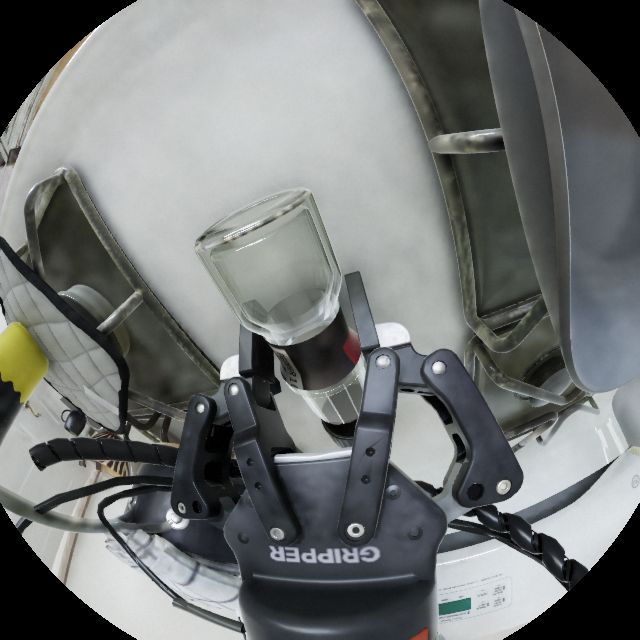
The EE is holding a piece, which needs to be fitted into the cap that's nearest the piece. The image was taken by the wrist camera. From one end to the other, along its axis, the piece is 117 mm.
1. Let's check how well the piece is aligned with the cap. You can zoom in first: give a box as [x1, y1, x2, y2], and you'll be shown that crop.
[240, 140, 560, 460]
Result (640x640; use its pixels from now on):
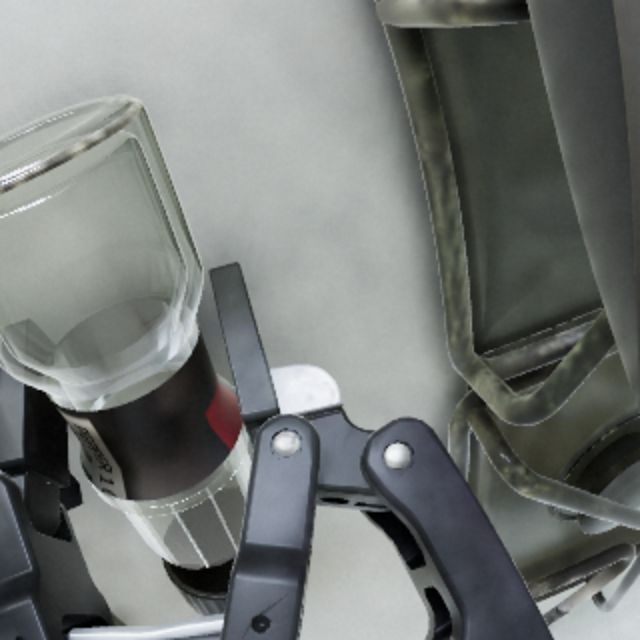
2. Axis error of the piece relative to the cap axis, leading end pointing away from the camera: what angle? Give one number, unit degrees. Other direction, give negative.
3
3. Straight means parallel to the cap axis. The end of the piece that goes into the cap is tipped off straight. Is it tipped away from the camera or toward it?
away
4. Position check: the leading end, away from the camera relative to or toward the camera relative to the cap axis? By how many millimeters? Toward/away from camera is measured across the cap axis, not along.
away, 2 mm
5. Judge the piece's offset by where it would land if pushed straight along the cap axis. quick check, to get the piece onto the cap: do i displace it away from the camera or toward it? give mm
toward the camera, 2 mm
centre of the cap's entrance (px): (223, 538)
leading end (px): (204, 516)
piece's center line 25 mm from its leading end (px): (179, 468)
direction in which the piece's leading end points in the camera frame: [0.33, 0.73, 0.60]
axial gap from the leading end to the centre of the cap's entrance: 13 mm
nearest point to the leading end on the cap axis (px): (213, 517)
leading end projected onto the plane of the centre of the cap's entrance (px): (214, 537)
